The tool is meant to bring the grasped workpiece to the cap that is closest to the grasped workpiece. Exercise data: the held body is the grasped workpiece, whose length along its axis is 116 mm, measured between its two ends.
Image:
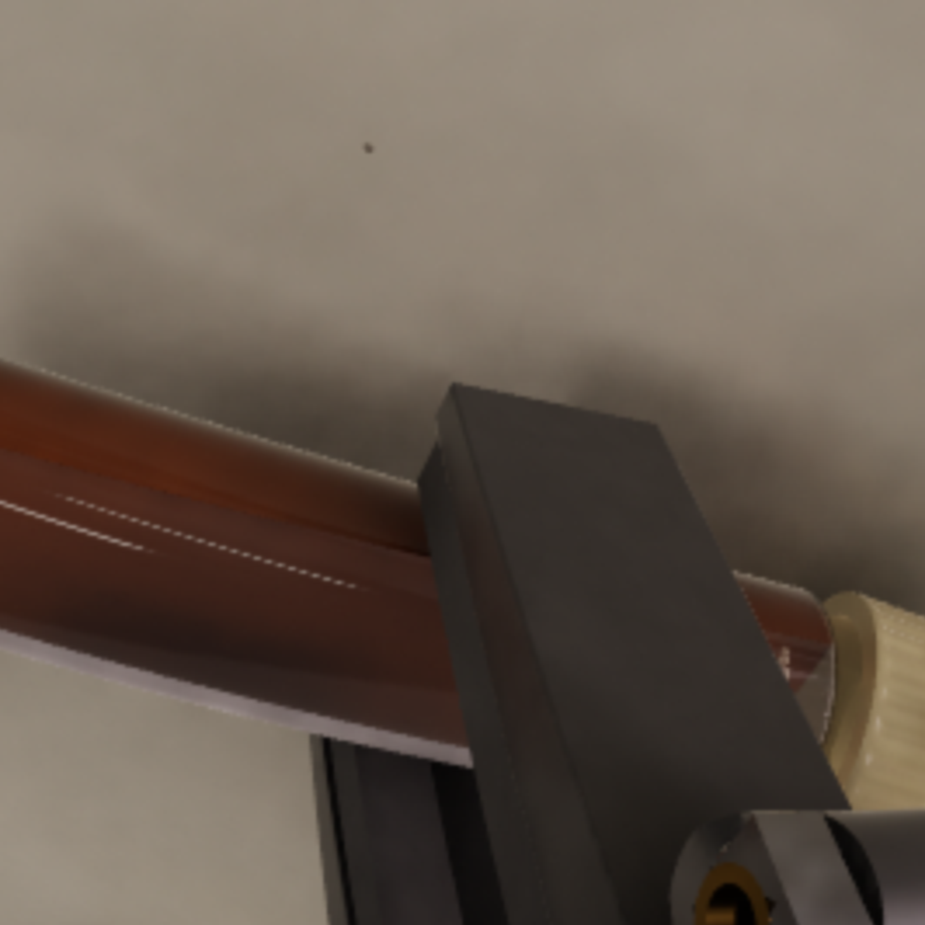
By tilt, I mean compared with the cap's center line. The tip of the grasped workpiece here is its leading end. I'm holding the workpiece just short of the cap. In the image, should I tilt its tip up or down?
Down
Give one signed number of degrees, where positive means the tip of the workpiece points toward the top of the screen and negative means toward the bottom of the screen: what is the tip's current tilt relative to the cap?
5.4
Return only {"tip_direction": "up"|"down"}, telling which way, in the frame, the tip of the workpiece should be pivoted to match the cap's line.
{"tip_direction": "down"}
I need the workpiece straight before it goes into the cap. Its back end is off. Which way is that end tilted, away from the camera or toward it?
Toward the camera.
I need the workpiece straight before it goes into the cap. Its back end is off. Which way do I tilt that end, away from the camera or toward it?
Away from the camera.
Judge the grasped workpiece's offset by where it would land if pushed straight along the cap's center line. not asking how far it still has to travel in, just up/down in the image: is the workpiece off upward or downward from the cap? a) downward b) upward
b
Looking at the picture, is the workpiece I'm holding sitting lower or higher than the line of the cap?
higher
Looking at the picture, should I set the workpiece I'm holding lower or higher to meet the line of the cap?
lower
